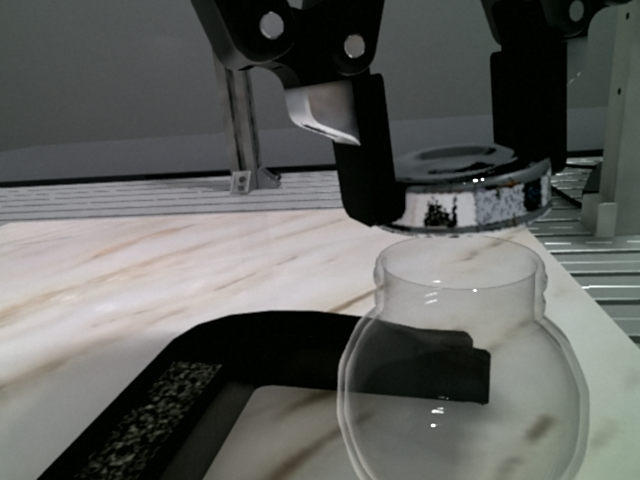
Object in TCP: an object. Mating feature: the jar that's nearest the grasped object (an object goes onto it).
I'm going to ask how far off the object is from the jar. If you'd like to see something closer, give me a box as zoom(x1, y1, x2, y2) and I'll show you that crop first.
zoom(330, 50, 640, 360)
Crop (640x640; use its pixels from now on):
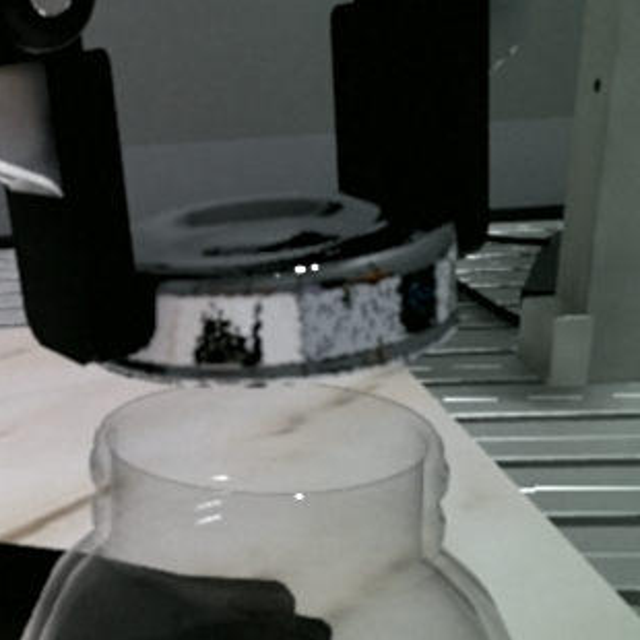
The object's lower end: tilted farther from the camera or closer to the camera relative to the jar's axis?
farther
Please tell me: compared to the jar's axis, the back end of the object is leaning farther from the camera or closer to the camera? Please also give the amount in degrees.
3 degrees closer
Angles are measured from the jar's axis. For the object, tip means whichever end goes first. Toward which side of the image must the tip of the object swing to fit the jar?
Left
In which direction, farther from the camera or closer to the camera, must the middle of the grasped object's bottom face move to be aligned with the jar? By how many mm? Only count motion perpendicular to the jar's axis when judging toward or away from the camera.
7.4 mm closer
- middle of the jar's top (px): (260, 429)
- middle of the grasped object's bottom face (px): (258, 323)
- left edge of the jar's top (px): (94, 426)
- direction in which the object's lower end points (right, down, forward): [0.15, 0.93, 0.33]
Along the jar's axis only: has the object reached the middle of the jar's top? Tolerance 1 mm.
no
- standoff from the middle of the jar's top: 13.6 mm
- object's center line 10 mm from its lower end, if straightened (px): (258, 255)
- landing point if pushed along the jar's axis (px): (257, 412)
